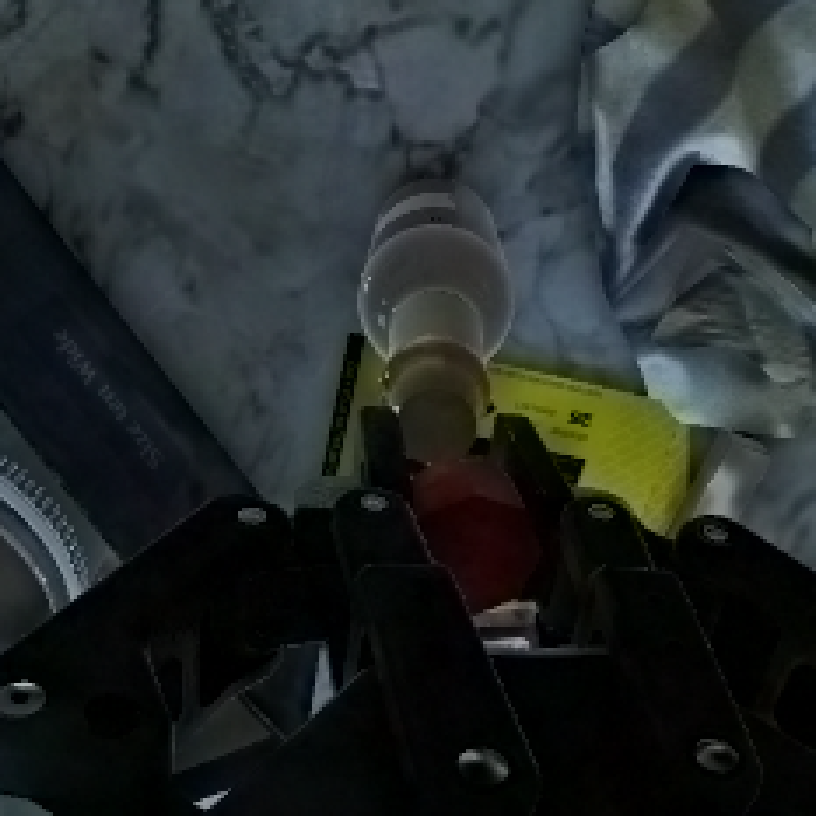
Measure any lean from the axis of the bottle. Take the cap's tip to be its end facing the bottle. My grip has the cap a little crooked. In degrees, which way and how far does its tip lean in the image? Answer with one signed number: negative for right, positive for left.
9°

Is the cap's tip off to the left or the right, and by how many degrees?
The left, 9°

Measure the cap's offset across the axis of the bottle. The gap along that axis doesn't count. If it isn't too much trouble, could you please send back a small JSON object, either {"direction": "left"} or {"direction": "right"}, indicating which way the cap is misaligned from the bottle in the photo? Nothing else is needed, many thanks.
{"direction": "right"}

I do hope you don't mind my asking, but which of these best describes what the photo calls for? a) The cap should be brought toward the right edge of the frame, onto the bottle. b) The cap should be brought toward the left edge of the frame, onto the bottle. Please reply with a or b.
b

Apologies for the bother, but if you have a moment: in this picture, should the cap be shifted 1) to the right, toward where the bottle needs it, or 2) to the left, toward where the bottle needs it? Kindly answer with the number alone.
2
